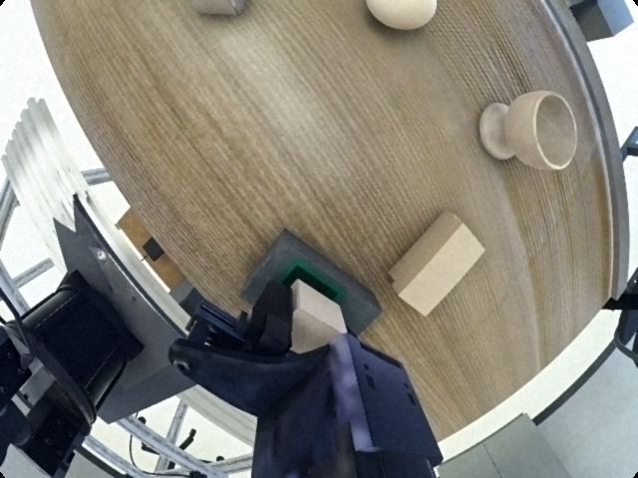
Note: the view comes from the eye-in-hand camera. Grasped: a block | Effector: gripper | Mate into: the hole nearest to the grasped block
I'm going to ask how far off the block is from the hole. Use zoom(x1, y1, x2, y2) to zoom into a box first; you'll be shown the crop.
zoom(240, 260, 360, 380)
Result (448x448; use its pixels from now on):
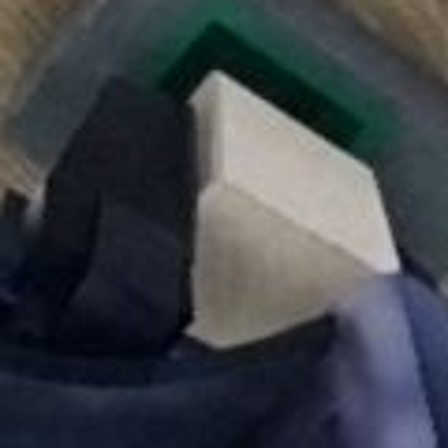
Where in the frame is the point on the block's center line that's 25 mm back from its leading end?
(244, 289)
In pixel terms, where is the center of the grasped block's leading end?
(238, 189)
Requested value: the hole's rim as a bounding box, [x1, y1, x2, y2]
[97, 17, 369, 249]
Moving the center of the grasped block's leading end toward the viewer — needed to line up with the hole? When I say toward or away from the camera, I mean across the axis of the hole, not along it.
Yes
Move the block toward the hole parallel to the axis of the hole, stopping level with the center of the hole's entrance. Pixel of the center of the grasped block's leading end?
(236, 149)
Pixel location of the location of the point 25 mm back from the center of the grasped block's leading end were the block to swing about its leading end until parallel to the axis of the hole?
(241, 292)
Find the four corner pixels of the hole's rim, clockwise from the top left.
(211, 17), (369, 126), (252, 249), (97, 153)
